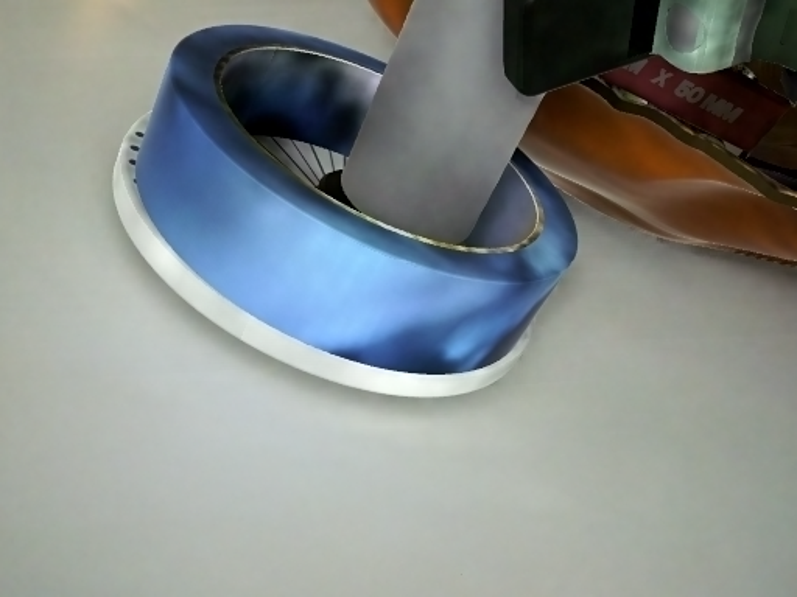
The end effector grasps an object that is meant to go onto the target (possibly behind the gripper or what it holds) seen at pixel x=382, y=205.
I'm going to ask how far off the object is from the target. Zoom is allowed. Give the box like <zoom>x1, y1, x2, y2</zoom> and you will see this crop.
<zoom>200, 0, 620, 420</zoom>
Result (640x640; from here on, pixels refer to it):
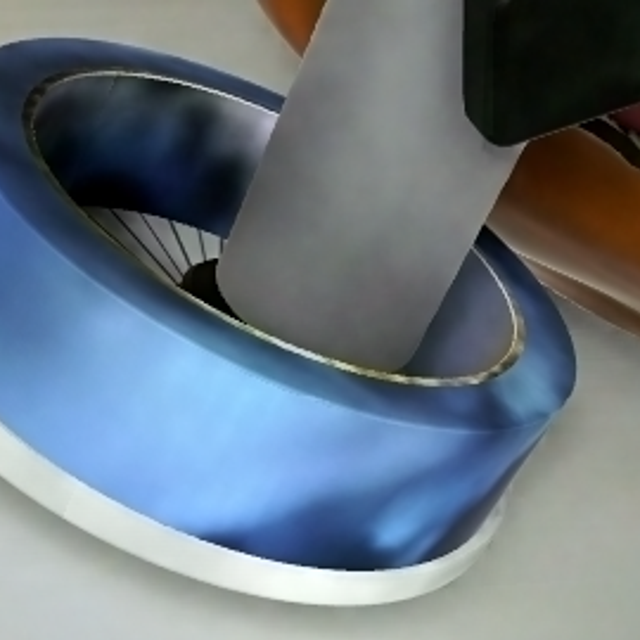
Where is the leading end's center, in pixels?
[317, 305]
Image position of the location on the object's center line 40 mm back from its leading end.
[434, 58]
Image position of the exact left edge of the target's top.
[188, 264]
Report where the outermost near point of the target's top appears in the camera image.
[255, 354]
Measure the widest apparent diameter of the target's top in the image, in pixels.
201 px
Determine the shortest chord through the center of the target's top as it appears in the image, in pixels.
87 px
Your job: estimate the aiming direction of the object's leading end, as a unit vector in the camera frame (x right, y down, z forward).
[-0.37, 0.74, 0.56]
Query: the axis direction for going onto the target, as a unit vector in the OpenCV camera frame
[-0.43, 0.75, 0.50]
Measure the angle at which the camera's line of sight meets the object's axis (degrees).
62.0°
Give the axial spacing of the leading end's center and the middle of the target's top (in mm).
3.9 mm
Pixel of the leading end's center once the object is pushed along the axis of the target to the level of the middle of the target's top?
[305, 327]
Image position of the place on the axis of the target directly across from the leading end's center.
[289, 291]
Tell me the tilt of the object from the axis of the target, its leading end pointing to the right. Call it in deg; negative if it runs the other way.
+2.8
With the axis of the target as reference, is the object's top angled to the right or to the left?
left
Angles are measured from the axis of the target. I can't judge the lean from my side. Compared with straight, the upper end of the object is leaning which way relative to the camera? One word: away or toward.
toward
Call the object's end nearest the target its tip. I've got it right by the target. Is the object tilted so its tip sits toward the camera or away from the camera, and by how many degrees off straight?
Tip away from the camera, 3.5°
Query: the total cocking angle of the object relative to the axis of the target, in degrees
4.5°
